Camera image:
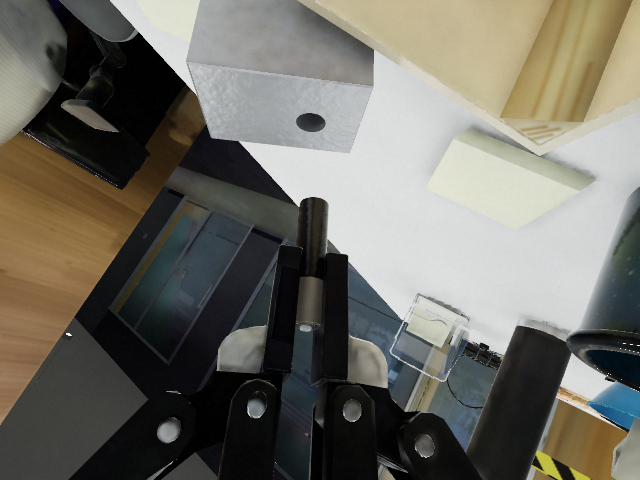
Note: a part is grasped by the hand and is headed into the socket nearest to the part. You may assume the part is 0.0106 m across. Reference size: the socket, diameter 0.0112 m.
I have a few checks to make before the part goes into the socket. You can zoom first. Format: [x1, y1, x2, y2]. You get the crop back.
[170, 60, 450, 340]
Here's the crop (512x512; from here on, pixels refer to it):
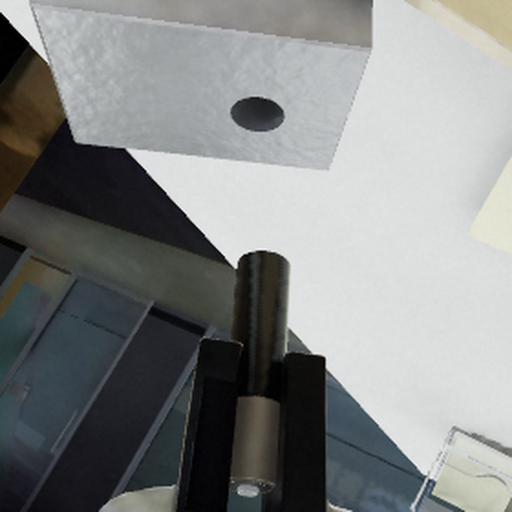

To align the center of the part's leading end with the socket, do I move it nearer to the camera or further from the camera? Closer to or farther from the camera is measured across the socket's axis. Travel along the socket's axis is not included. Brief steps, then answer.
Leading end at (264, 264), socket at (257, 115)
Gap along the axis ≈ 32.0 mm
Pushed straight in, it lands at (273, 127)
Its miss has a component of 10.6 px further from the camera
Scale that way ≈ 3.0 px/mm
Offset = 10.6 / 3.0 = 3.5 mm
So: nearer

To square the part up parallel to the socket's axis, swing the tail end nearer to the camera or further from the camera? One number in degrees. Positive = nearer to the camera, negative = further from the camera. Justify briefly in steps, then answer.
If it were straight, the part would be seen about 66° from end-on
It's seen about 58° from end-on
Its tail end leans 66 - 58 = 8° nearer to the camera, so its leading end points further from the camera
So: -8

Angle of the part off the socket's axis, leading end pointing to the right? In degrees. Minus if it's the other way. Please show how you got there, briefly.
Leading end at (264, 264)
30 mm back along its center line: (253, 409)
If it were straight, that would be at (253, 415)
The difference has a component of 1.0 px to the left
At about 5.6 px/mm, that's 1.0 / 5.6 = 0.2 mm
Its tail end leans asin(0.2 / 30) = 0° that way
So: 0

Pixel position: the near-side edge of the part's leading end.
(265, 249)

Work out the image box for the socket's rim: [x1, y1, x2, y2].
[230, 97, 284, 131]

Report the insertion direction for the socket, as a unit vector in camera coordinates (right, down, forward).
[0.06, -0.95, 0.31]

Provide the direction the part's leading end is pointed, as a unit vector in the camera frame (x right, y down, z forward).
[0.05, -0.89, 0.45]
